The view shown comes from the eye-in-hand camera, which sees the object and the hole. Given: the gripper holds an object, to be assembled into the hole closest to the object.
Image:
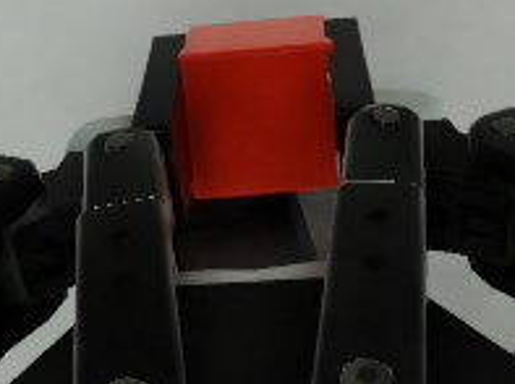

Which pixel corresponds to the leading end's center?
(269, 170)

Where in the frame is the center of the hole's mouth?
(223, 221)

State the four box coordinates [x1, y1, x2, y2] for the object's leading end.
[192, 141, 346, 202]

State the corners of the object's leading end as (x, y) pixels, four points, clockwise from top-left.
(202, 153), (336, 141), (346, 189), (192, 202)

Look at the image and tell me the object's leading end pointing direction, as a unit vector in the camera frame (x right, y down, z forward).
[0.10, 0.97, 0.22]

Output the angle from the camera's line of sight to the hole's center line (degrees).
48

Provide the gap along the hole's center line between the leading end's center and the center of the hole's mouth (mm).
19.1

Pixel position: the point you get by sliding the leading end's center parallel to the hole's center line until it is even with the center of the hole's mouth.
(276, 237)

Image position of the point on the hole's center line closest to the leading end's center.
(213, 154)

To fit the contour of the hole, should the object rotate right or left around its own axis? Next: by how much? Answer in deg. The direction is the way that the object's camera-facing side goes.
10 degrees right

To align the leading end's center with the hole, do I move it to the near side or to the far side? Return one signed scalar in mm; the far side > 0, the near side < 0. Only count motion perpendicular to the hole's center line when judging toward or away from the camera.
+7.6

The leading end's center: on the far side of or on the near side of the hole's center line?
near side

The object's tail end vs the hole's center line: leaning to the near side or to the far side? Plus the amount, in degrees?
19 degrees to the far side

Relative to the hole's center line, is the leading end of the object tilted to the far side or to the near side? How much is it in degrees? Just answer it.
19 degrees to the near side
